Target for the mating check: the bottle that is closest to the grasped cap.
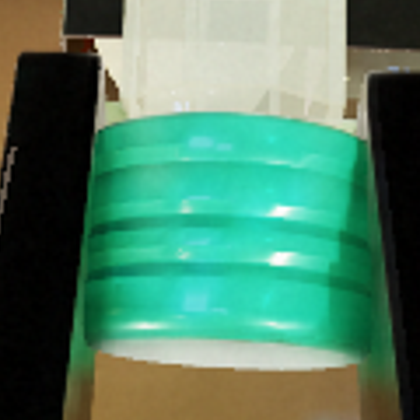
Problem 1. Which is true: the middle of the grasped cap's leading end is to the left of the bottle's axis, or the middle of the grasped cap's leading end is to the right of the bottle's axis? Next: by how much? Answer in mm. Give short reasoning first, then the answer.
Leading end at (231, 146), bottle at (232, 111)
Gap along the axis ≈ 2.4 mm
Pushed straight on, it lands at (231, 119)
Its miss has a component of 0.3 px to the left
Scale that way ≈ 11.44 px/mm
Offset = 0.3 / 11.44 = 0.0 mm
=> 0.0 mm
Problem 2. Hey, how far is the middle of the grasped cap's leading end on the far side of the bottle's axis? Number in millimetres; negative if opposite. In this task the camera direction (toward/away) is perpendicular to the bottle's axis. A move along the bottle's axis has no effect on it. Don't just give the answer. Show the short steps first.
Leading end at (231, 146), bottle at (232, 111)
Gap along the axis ≈ 2.4 mm
Pushed straight on, it lands at (231, 119)
Its miss has a component of 8.3 px further from the camera
Scale that way ≈ 2.7 px/mm
Offset = 8.3 / 2.7 = 3.1 mm
=> 3.1
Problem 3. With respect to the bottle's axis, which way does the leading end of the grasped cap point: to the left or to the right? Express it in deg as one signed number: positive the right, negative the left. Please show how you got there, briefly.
Leading end at (231, 146)
10 mm back along its center line: (227, 262)
If it were straight, that would be at (227, 262)
The difference has a component of 0.0 px to the left
At about 11.76 px/mm, that's 0.0 / 11.76 = 0.0 mm
Its rear end leans asin(0.0 / 10) = 0° that way
=> 0
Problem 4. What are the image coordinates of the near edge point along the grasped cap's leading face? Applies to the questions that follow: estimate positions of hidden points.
(232, 107)
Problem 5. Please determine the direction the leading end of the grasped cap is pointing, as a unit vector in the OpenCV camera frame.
[0.06, -0.92, 0.39]
